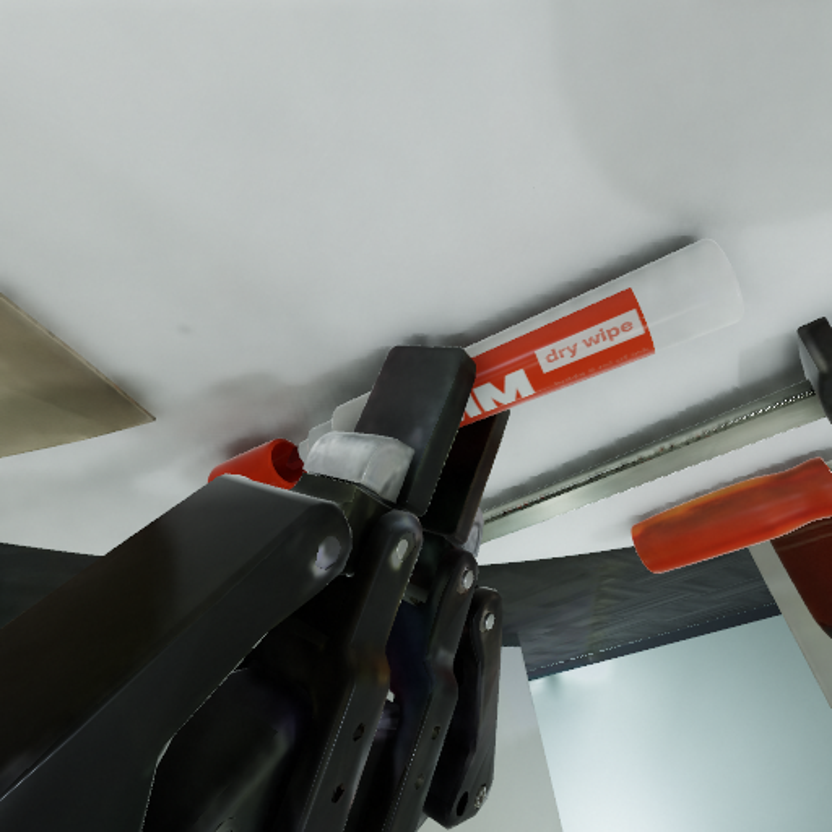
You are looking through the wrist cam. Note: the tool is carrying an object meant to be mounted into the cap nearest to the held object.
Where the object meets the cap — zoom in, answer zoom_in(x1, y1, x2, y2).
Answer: zoom_in(180, 370, 350, 540)
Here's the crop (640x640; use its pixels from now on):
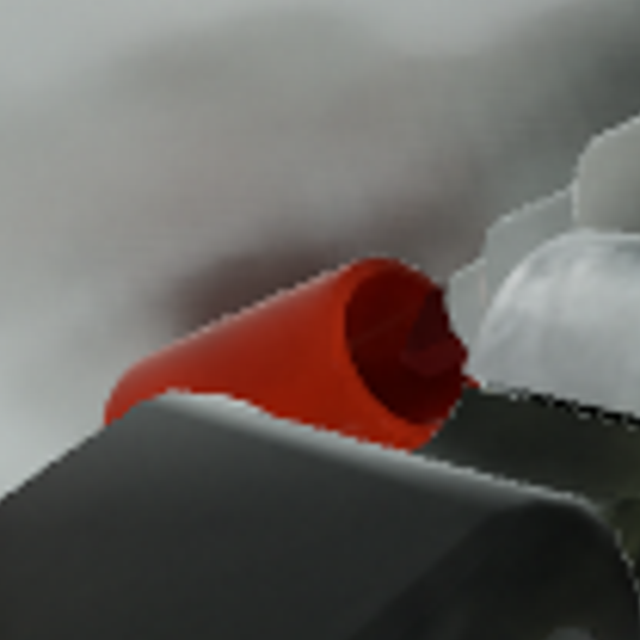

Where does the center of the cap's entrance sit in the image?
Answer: (408, 348)

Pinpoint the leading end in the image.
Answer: (414, 351)

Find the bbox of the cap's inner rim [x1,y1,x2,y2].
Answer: [344, 272, 469, 426]

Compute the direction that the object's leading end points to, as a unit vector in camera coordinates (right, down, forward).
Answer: [-0.87, 0.36, 0.34]

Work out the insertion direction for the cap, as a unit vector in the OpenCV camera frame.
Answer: [-0.80, 0.41, 0.43]

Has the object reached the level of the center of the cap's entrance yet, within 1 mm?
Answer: Yes

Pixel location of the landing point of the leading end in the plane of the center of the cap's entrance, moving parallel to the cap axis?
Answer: (410, 353)

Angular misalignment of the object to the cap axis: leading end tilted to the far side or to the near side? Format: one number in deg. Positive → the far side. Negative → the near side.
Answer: -5

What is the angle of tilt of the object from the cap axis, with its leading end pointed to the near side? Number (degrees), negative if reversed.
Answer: 5

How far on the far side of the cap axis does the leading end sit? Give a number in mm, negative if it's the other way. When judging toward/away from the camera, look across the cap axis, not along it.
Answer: -0.1

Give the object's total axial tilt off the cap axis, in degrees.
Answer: 7°
